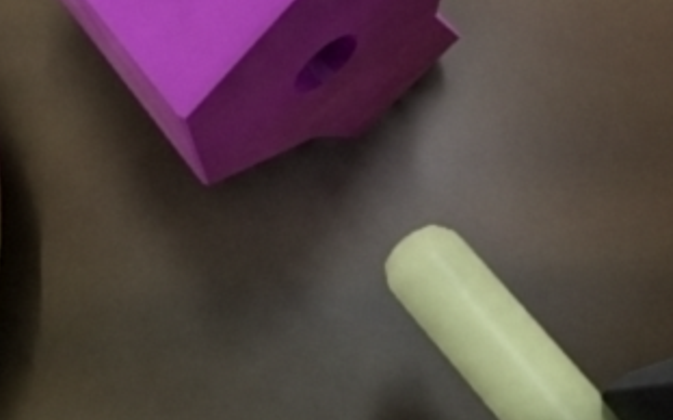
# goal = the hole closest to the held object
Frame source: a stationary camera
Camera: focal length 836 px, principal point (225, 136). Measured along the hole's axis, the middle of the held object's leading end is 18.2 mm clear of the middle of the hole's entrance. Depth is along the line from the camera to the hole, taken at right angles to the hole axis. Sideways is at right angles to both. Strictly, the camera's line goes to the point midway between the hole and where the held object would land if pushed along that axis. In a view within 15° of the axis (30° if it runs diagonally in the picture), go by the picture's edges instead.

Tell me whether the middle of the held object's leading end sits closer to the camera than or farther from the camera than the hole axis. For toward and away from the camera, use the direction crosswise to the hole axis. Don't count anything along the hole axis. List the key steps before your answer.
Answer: Leading end at (406, 242), hole at (325, 64)
Gap along the axis ≈ 18.2 mm
Pushed straight in, it lands at (277, 91)
Its miss has a component of 11.3 px closer to the camera
Scale that way ≈ 3.67 px/mm
Offset = 11.3 / 3.67 = 3.1 mm
Answer: closer

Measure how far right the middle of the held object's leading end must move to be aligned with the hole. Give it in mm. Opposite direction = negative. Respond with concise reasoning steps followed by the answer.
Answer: Leading end at (406, 242), hole at (325, 64)
Gap along the axis ≈ 18.2 mm
Pushed straight in, it lands at (277, 91)
Its miss has a component of 54.2 px left
Scale that way ≈ 10.58 px/mm
Offset = 54.2 / 10.58 = 5.1 mm
Answer: 5.1

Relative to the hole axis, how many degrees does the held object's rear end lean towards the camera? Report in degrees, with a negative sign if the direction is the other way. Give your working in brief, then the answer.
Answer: If it were straight, the held object would be seen about 82° from end-on
It's seen about 77° from end-on
Its rear end leans 82 - 77 = 5° closer to the camera, so its leading end points farther from the camera
Answer: 5

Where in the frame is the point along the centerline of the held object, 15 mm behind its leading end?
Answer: (532, 387)

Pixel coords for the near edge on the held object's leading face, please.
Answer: (399, 235)

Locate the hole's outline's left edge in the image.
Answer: (294, 91)

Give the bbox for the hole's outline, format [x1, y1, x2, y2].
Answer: [293, 34, 357, 93]

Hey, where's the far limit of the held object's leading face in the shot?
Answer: (413, 247)

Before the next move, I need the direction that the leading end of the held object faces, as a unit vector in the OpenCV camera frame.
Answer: [-0.56, -0.70, 0.45]
